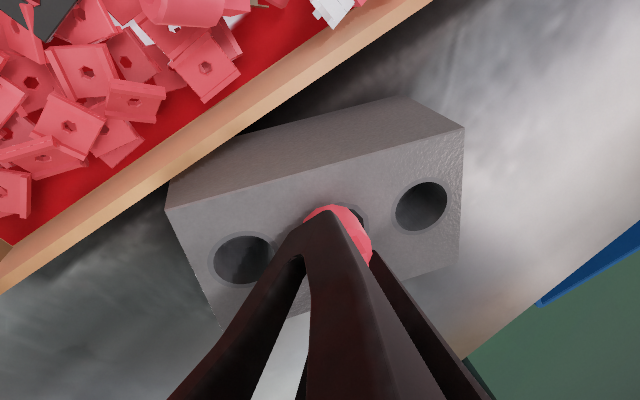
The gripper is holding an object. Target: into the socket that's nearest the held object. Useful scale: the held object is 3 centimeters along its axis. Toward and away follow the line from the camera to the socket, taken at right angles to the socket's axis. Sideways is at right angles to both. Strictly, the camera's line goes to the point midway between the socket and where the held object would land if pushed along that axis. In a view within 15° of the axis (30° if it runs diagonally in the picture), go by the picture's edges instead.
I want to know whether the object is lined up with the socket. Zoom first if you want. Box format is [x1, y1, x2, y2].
[250, 160, 380, 290]
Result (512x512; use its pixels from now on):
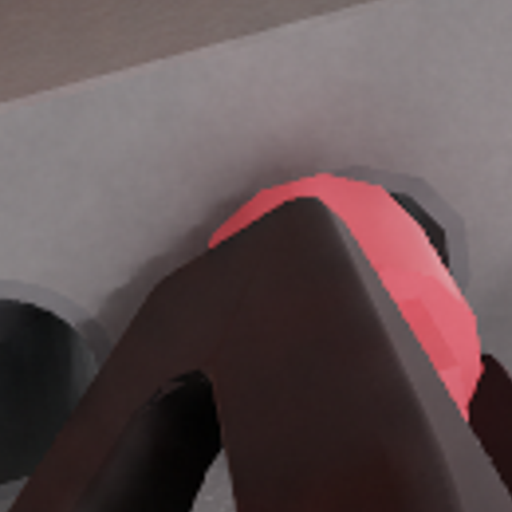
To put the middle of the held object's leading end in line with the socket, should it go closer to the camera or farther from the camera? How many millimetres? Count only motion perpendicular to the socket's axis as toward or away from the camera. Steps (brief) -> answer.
Leading end at x=309, y=275, socket at x=339, y=288
Gap along the axis ≈ 2.0 mm
Pushed straight in, it lands at x=302, y=260
Its miss has a component of 41.3 px closer to the camera
Scale that way ≈ 10.45 px/mm
Offset = 41.3 / 10.45 = 4.0 mm
=> Farther, 4.0 mm
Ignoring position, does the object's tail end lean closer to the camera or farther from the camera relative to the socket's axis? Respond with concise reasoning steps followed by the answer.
If it were straight, the object would be seen about 38° from end-on
It's seen about 33° from end-on
Its tail end leans 38 - 33 = 5° closer to the camera, so its leading end points farther from the camera
=> Closer
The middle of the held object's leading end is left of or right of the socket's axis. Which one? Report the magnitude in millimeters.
Left, 1.5 mm
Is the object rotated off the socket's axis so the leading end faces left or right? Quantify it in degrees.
Right, 1°
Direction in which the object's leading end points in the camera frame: [-0.21, -0.43, 0.88]
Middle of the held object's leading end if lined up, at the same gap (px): x=347, y=303
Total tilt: 5°
